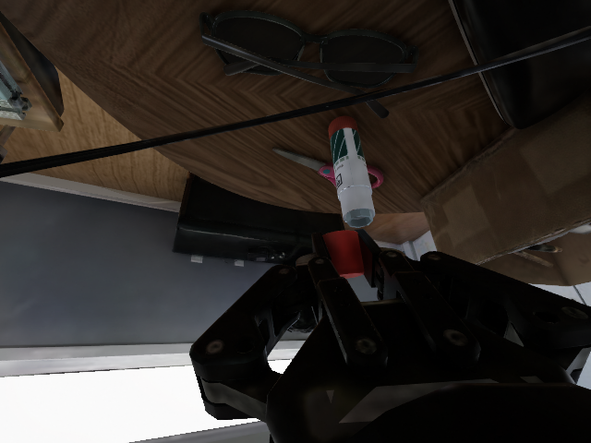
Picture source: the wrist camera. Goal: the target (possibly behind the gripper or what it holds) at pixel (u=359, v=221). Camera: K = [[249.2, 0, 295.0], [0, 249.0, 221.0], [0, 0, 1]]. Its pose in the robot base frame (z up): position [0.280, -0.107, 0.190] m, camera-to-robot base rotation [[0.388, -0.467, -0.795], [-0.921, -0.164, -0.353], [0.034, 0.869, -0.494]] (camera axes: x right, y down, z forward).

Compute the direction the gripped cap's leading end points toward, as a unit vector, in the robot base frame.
[0.12, 0.11, -0.99]

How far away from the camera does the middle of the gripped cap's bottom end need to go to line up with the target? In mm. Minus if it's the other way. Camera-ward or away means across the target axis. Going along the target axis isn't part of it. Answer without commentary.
13.6

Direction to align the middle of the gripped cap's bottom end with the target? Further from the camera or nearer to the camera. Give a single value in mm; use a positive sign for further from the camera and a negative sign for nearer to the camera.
13.6

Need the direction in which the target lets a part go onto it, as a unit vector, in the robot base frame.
[0.00, 0.00, -1.00]

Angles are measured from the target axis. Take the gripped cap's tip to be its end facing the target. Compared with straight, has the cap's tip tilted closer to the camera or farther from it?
Closer to the camera.

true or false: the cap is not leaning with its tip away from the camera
true
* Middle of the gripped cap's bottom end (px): (338, 236)
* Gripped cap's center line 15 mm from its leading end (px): (341, 258)
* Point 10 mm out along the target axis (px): (362, 234)
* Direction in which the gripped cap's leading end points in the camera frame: [-0.09, -0.93, 0.35]
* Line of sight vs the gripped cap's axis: 74 degrees
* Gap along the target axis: 15.8 mm
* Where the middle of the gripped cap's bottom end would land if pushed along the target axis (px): (335, 216)
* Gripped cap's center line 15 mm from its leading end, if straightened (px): (341, 257)
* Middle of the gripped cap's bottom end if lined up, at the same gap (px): (363, 241)
